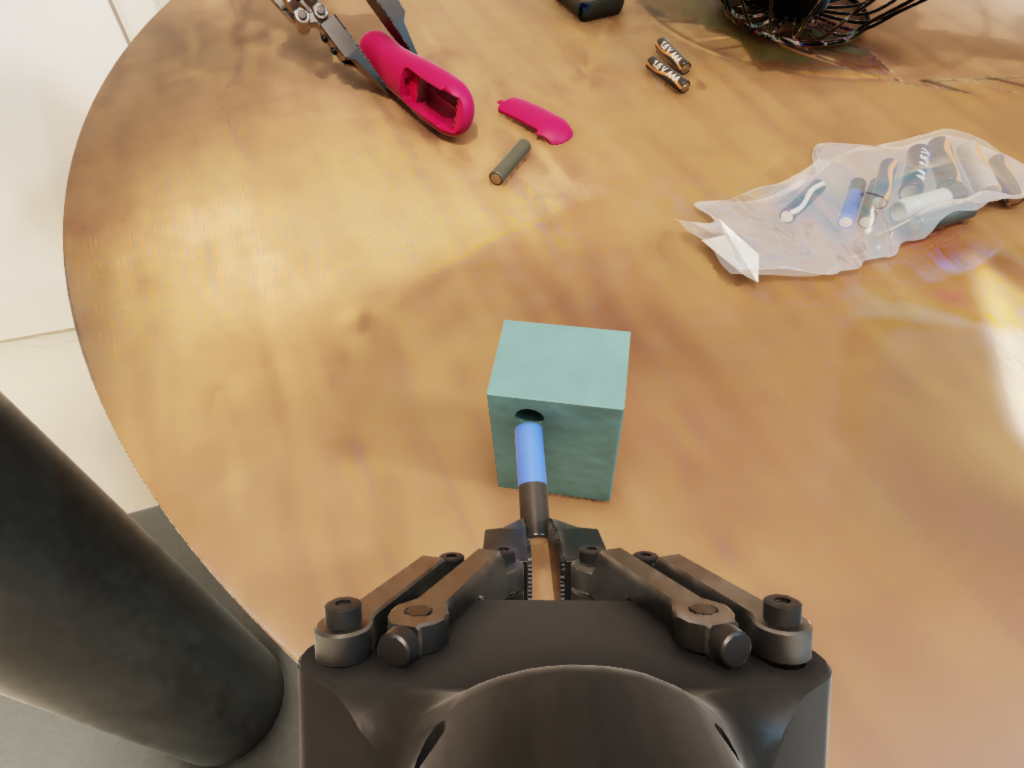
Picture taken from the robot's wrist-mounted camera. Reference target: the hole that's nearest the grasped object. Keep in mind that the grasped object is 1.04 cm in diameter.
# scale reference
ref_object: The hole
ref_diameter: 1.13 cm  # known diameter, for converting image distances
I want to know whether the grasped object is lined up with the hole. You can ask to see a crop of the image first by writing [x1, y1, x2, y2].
[460, 390, 590, 520]
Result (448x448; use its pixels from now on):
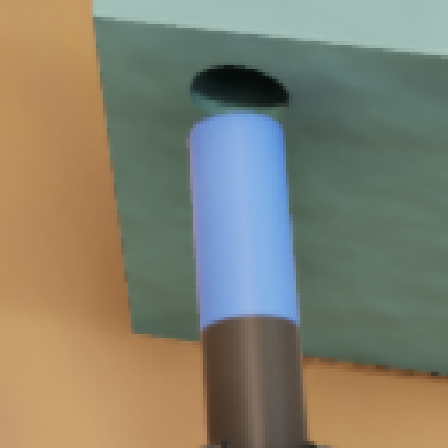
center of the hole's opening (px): (240, 95)
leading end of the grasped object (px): (234, 122)
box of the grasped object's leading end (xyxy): [188, 101, 281, 143]
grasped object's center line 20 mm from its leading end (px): (247, 293)
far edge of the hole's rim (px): (234, 123)
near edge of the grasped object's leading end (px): (240, 101)
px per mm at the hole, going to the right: 9.0
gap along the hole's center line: 3.5 mm
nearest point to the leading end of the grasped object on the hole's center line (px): (235, 121)
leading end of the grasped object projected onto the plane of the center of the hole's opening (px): (239, 97)
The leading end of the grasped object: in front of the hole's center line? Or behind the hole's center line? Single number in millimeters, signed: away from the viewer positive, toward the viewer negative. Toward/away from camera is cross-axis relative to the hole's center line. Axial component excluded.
+0.3
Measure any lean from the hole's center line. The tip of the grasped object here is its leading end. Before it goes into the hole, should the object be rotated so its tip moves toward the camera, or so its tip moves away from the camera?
It should be rotated so its tip moves away from the camera.
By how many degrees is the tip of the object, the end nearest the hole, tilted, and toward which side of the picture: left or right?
13° to the left
